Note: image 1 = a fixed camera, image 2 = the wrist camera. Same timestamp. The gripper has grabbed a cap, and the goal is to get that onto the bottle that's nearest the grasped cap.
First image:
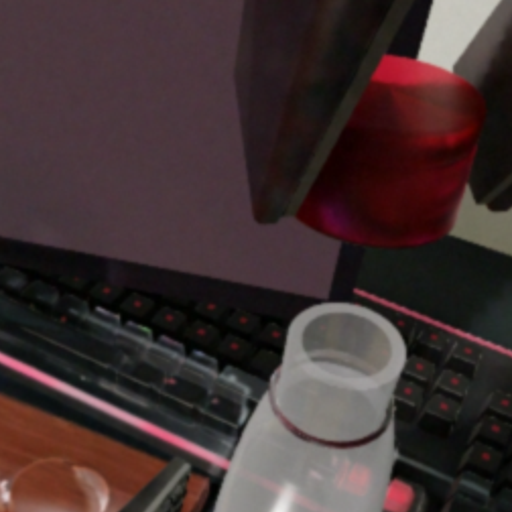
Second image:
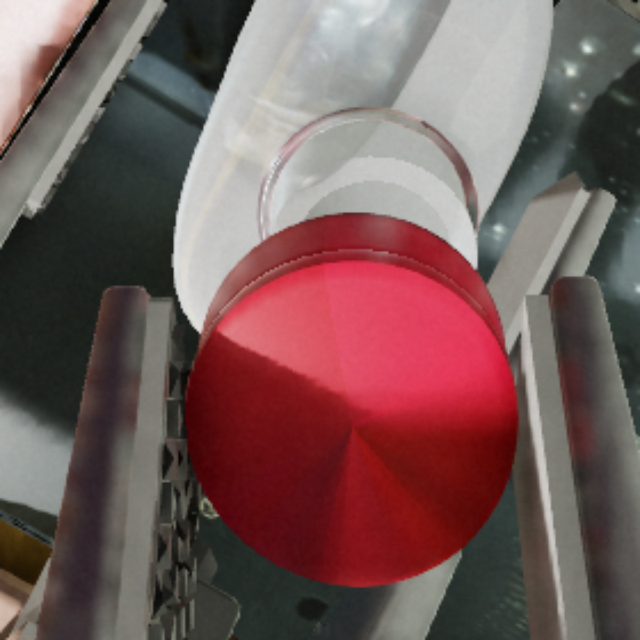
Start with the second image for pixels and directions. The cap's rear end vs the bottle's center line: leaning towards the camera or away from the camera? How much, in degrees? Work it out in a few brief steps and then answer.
Leading end at [354, 364]
10 mm back along its center line: [353, 397]
If it were straight, that would be at [356, 406]
The difference has a component of 8.5 px towards the camera
At about 10.18 px/mm, that's 8.5 / 10.18 = 0.8 mm
Its rear end leans asin(0.8 / 10) = 5° that way, so its leading end points away from the camera
Answer: Towards, 5 degrees

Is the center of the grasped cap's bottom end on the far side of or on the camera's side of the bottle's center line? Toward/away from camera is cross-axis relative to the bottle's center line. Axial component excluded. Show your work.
The second image: leading end at [354, 364], bottle at [372, 257]
The first image: leading end at [370, 197], bottle at [347, 344]
Let g be the gap along the axis, d the offset away from the second image's camera, and s the offset to the right in the second image
s ≈ -3.0 mm
In the second image it looks 10.1 mm out along the axis: 0.32 g + 0.95 d + 0.02 s = 10.1
In the first image it looks 24.6 mm out along the axis: 0.72 g - 0.59 d + 0.36 s = 24.6
Solving: g = 34.8 mm, d = -1.0 mm
Answer: Camera's side
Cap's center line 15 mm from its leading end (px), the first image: [387, 108]
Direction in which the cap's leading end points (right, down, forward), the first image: [-0.07, 0.67, 0.74]
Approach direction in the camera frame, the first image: [-0.11, 0.61, 0.78]
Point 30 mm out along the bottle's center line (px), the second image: [382, 353]
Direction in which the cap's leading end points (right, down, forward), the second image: [0.04, -0.13, 0.99]
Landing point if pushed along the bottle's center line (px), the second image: [347, 251]
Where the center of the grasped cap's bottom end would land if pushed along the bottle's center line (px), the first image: [332, 342]
